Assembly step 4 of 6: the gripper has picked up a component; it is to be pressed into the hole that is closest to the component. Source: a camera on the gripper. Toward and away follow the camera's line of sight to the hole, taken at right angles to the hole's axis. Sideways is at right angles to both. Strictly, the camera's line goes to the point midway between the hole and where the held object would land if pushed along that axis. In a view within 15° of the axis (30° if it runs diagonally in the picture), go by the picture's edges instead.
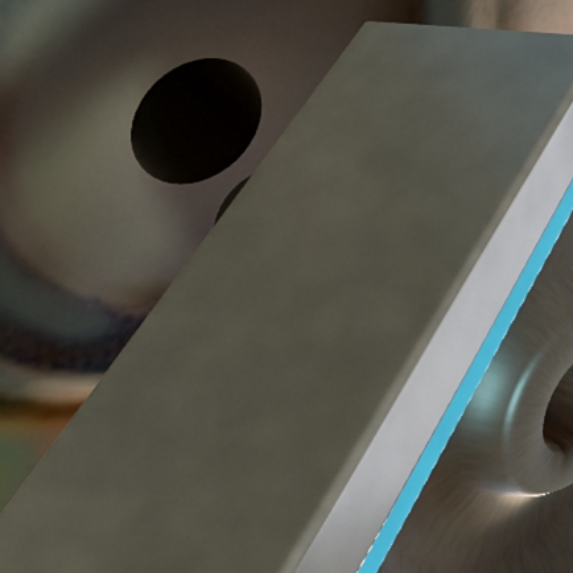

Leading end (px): (254,221)
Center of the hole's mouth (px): (197,123)
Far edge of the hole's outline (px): (232,164)
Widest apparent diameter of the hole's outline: 143 px
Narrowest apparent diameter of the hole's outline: 112 px
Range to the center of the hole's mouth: 17.0 cm
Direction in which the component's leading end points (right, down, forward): [-0.63, -0.35, 0.70]
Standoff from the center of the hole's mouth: 25.6 mm
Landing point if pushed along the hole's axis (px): (177,127)
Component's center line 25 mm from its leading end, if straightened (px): (349,337)
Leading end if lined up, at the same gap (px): (276,215)
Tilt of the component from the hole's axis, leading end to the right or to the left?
Left
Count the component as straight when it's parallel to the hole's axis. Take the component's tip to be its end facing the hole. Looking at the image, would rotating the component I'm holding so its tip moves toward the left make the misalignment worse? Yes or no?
Yes
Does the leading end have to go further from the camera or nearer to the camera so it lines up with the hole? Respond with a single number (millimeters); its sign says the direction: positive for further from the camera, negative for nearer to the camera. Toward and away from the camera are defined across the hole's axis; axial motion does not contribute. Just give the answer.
1.8
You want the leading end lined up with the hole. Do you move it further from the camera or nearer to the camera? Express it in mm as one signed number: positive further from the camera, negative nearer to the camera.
1.8
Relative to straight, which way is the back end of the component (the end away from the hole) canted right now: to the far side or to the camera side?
Camera side
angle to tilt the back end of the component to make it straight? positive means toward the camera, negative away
-2.9°
